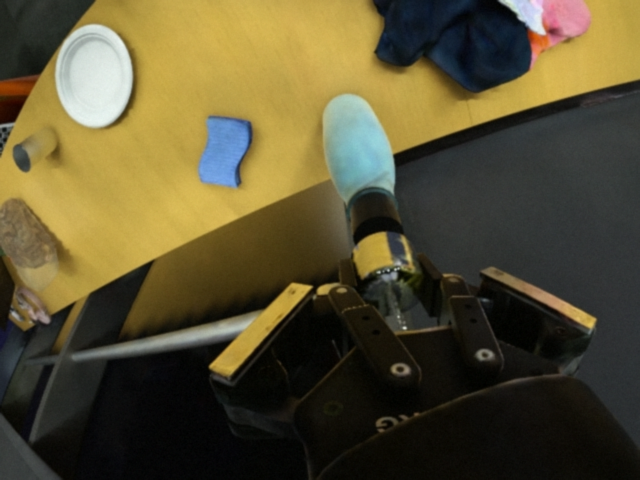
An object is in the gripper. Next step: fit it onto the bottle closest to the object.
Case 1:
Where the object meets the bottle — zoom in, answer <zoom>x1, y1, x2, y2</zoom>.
<zoom>320, 190, 460, 330</zoom>
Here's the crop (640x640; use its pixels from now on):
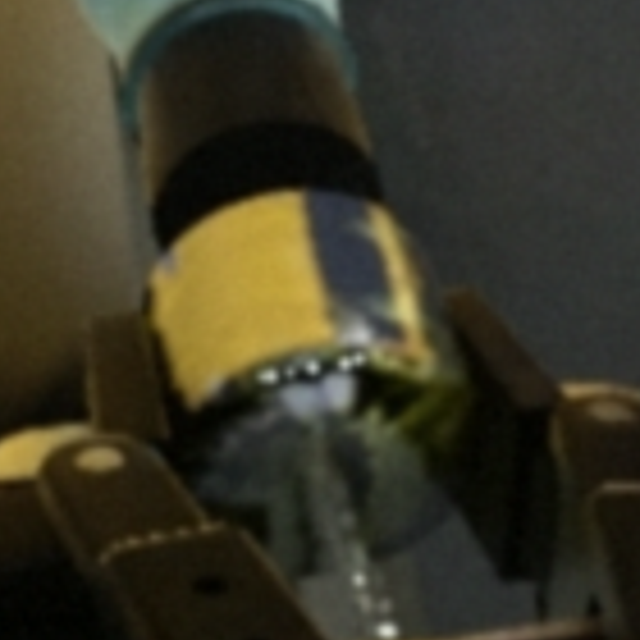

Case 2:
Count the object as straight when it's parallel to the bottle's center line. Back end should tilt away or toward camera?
away

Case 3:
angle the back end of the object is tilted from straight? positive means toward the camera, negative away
+4.0°

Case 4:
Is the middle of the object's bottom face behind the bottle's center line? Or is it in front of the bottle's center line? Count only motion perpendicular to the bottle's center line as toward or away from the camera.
In front
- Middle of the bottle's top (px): (268, 214)
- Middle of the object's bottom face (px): (288, 310)
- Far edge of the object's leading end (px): (310, 411)
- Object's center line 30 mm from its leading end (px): (324, 483)
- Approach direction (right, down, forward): [0.00, -0.66, 0.75]
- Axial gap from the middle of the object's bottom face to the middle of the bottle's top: 21 mm
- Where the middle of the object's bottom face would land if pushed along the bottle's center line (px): (264, 204)
